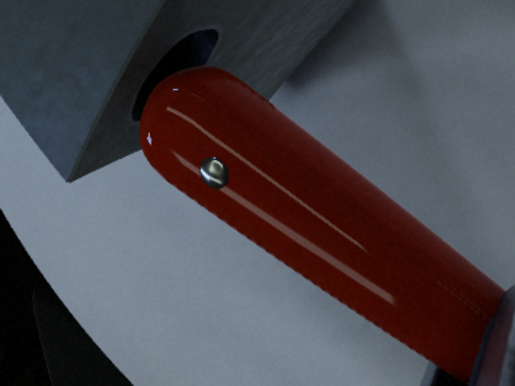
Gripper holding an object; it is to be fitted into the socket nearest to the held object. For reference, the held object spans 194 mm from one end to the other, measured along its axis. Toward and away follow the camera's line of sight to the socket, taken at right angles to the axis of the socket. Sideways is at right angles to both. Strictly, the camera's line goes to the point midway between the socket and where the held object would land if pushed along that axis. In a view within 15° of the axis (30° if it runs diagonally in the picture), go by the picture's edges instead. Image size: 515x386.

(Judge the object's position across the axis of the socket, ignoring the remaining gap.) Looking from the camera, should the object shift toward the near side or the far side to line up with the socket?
Far side
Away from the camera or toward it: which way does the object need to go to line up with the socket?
away
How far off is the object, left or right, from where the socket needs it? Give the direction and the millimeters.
4 mm left
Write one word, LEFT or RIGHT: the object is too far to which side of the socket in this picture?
LEFT
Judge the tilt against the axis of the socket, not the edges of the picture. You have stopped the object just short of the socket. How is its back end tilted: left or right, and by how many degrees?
Right, 10.7°
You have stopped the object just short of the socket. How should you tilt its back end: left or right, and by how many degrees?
Left, 10.7°
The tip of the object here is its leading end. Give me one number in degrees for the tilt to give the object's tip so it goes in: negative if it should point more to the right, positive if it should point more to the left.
-10.7°
